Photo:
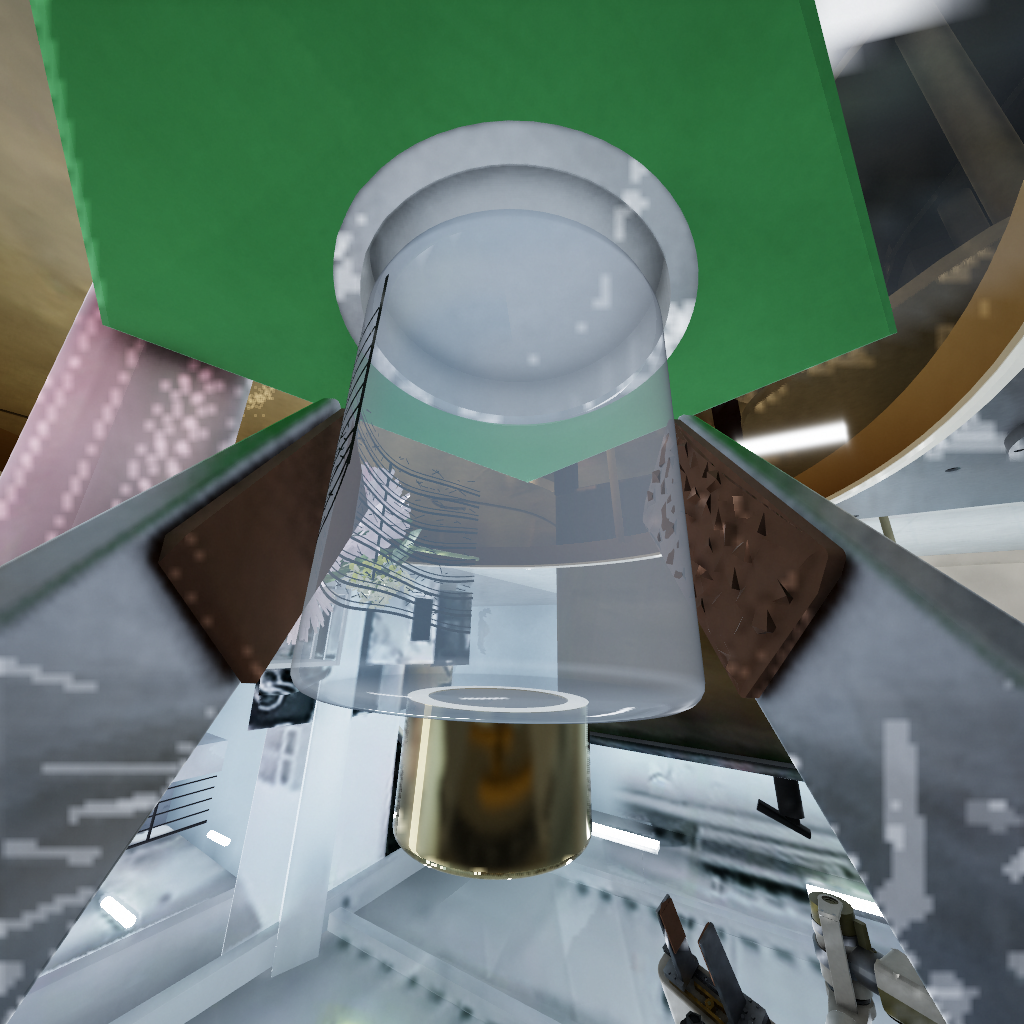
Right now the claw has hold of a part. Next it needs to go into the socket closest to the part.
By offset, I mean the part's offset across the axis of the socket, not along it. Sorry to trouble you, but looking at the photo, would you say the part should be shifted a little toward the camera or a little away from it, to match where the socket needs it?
toward

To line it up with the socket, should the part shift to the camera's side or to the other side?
the camera's side

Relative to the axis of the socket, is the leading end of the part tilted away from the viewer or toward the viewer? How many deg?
1 degree away

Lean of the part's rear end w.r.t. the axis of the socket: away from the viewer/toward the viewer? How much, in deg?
1 degree toward

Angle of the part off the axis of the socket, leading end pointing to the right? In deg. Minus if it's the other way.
1

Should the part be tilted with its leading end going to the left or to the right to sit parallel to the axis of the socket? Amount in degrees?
1 degree left

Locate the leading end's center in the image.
(513, 350)

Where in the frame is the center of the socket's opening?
(514, 335)

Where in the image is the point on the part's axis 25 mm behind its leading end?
(509, 442)

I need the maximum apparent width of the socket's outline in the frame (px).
310

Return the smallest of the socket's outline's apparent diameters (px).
251

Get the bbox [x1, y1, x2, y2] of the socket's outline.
[361, 163, 670, 416]

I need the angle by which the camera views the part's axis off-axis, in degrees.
48

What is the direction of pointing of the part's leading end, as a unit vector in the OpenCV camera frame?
[0.04, -0.94, 0.33]

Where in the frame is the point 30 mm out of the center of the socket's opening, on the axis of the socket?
(510, 451)

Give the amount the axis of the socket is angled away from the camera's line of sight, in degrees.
47

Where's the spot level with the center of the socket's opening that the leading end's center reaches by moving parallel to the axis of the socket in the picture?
(514, 347)

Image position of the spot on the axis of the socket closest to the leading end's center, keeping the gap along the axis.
(514, 339)

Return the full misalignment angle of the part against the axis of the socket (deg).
1
